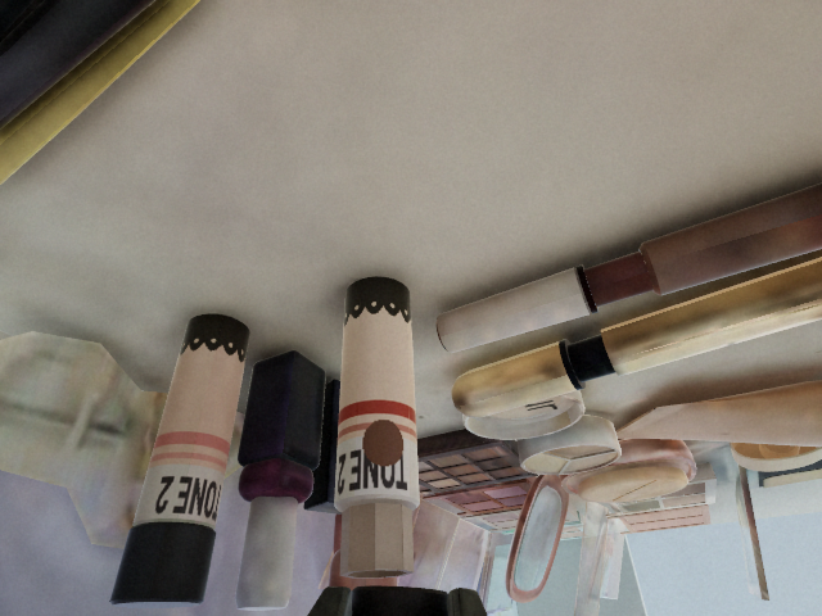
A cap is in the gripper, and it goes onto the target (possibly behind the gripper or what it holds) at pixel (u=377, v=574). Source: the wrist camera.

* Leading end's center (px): x=401, y=590
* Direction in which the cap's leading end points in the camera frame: [0.04, -0.83, 0.56]
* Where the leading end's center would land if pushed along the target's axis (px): x=400, y=572
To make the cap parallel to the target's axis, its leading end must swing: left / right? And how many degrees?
Left, 5°
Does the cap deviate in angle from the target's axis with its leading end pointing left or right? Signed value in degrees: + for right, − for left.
5
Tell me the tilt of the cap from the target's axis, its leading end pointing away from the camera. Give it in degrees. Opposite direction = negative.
-1
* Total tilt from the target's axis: 5°
